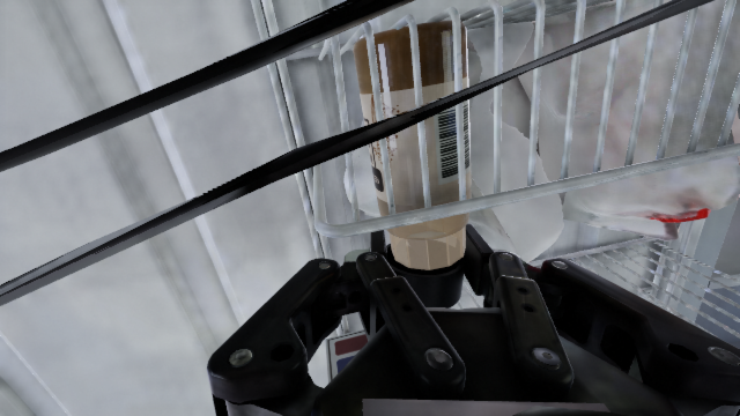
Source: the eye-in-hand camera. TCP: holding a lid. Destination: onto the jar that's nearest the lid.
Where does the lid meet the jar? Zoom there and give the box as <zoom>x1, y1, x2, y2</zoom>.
<zoom>340, 180, 510, 350</zoom>
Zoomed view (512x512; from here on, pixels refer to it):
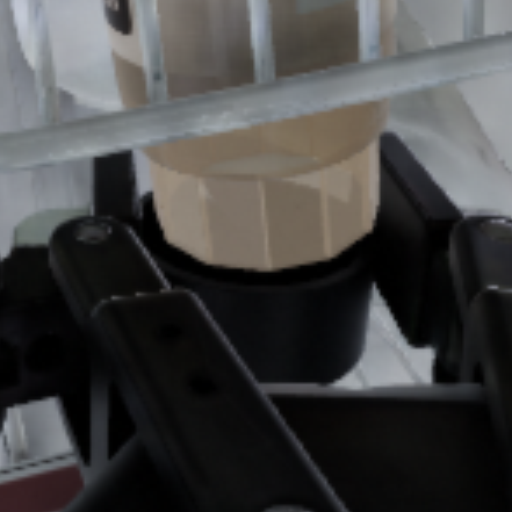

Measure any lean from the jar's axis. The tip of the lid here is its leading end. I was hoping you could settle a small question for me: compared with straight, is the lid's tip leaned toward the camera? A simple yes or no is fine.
No

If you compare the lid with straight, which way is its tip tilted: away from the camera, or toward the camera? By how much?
Away from the camera, 6.4 degrees

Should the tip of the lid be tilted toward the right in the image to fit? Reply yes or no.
no

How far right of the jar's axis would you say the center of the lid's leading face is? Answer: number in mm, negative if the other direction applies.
-3.3

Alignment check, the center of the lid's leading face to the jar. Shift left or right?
right

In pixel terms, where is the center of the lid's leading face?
(247, 226)

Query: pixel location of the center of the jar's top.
(264, 205)

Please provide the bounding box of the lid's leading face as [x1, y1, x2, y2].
[122, 173, 377, 293]

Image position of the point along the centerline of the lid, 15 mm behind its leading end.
(243, 299)

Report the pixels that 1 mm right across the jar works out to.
5.9

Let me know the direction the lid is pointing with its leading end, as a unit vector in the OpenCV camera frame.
[0.00, -0.94, -0.33]

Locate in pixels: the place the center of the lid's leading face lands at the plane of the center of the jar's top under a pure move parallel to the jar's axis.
(245, 206)

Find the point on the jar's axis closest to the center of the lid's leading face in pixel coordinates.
(266, 225)
